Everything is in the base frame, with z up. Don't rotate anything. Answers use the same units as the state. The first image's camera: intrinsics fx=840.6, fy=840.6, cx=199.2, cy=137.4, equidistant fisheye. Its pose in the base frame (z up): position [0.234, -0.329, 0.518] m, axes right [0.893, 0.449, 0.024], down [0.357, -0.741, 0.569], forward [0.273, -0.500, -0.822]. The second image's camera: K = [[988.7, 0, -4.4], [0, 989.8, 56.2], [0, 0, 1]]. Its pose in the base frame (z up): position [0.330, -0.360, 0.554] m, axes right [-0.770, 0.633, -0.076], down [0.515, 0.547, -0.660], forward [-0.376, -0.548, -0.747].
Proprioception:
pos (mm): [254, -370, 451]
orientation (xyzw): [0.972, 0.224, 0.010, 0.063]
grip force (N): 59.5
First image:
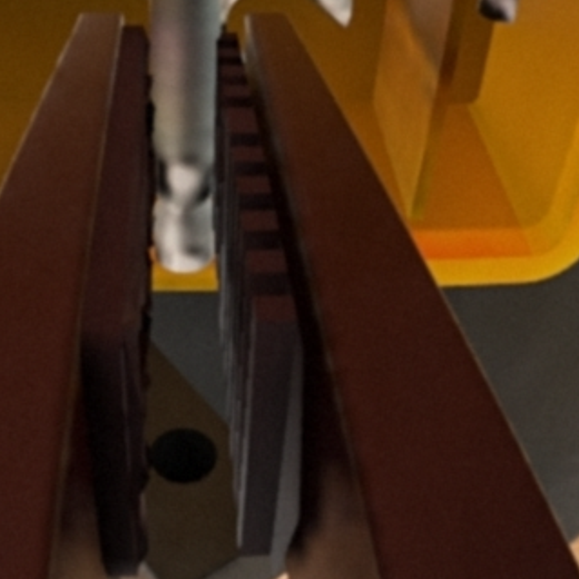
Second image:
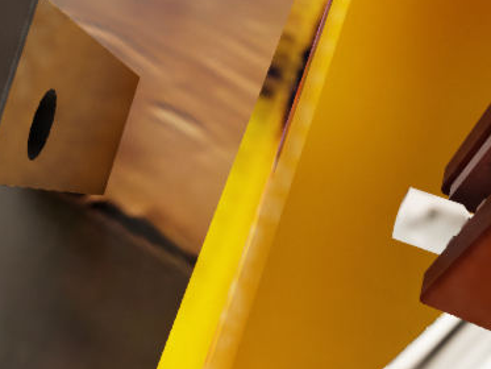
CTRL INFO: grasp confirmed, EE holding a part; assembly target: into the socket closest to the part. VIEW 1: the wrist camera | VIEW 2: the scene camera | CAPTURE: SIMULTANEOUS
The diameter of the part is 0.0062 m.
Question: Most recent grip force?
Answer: 59.5 N

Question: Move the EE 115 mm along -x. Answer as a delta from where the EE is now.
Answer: [-115, 0, 0]

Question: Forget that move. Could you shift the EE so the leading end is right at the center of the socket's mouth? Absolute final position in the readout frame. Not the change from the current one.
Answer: [274, -411, 446]
